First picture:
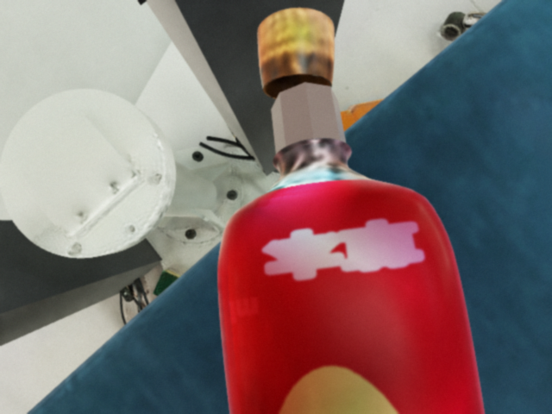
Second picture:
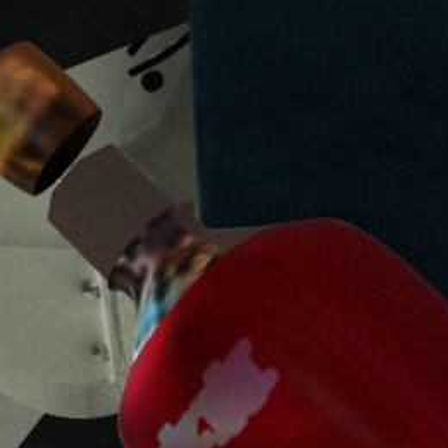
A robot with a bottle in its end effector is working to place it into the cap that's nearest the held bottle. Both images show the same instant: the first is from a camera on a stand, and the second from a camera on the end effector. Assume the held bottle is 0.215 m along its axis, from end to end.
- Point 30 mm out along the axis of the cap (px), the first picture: (299, 162)
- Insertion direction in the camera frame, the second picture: [-0.77, -0.63, -0.05]
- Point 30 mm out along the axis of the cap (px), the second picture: (160, 230)

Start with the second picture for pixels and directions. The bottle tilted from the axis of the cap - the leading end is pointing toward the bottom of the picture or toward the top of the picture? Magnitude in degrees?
Up, 5°

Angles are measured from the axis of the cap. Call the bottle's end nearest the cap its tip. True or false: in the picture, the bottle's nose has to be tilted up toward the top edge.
False
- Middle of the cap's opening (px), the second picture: (67, 153)

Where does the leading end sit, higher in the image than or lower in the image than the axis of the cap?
Lower

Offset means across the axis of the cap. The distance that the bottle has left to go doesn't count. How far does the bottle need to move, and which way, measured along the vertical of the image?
2.9 mm toward the top
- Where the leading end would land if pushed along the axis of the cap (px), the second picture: (53, 158)

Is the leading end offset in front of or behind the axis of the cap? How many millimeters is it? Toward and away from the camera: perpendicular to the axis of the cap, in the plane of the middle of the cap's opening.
In front, 9.5 mm

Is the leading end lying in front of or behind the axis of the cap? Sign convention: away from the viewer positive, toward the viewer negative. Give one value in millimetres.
-9.5
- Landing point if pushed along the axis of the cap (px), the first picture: (303, 78)
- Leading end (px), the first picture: (304, 104)
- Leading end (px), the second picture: (86, 185)

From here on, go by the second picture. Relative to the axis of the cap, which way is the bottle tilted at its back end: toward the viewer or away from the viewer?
Toward
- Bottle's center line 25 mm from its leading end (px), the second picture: (159, 256)
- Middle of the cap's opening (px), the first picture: (297, 88)
